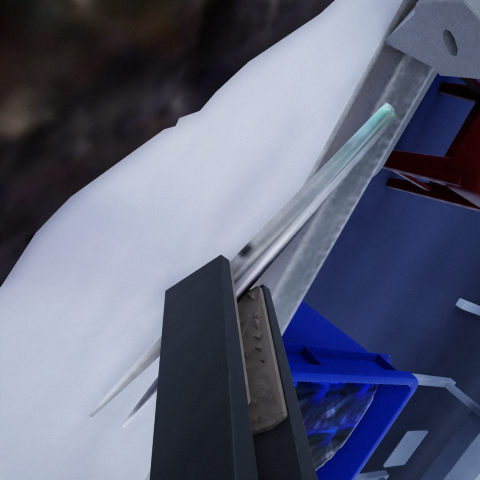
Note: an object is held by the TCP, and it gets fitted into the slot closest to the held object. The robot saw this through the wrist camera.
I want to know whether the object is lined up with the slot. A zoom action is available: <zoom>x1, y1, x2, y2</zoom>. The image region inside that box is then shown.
<zoom>210, 0, 480, 270</zoom>
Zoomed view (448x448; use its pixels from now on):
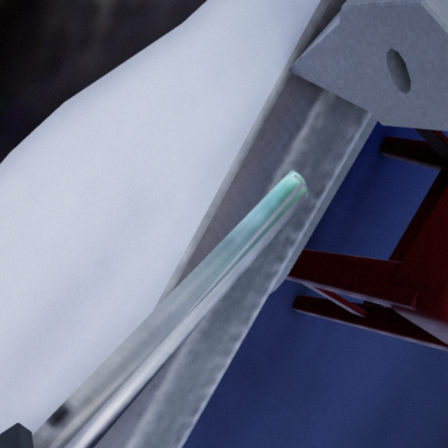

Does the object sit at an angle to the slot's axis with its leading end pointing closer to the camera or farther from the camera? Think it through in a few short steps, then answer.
If it were straight, the object would be seen about 64° from end-on
It's seen about 68° from end-on
Its rear end leans 68 - 64 = 4° farther from the camera, so its leading end points closer to the camera
Final answer: Closer

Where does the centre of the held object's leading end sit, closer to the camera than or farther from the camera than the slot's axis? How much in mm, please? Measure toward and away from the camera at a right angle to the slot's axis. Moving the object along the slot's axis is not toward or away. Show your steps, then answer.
Leading end at (302, 180), slot at (398, 71)
Gap along the axis ≈ 31.0 mm
Pushed straight in, it lands at (410, 58)
Its miss has a component of 18.3 px closer to the camera
Scale that way ≈ 3.79 px/mm
Offset = 18.3 / 3.79 = 4.8 mm
Final answer: 4.8 mm closer

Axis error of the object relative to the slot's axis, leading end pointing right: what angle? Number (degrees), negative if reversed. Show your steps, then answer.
Leading end at (302, 180)
50 mm back along its center line: (128, 371)
If it were straight, that would be at (132, 373)
The difference has a component of 4.3 px left
At about 5.0 px/mm, that's 4.3 / 5.0 = 0.9 mm
Its rear end leans asin(0.9 / 50) = 1° that way, so its leading end points right
Final answer: 1
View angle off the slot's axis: 54°
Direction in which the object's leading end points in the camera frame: [0.66, -0.74, -0.11]
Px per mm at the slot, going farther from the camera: 3.6
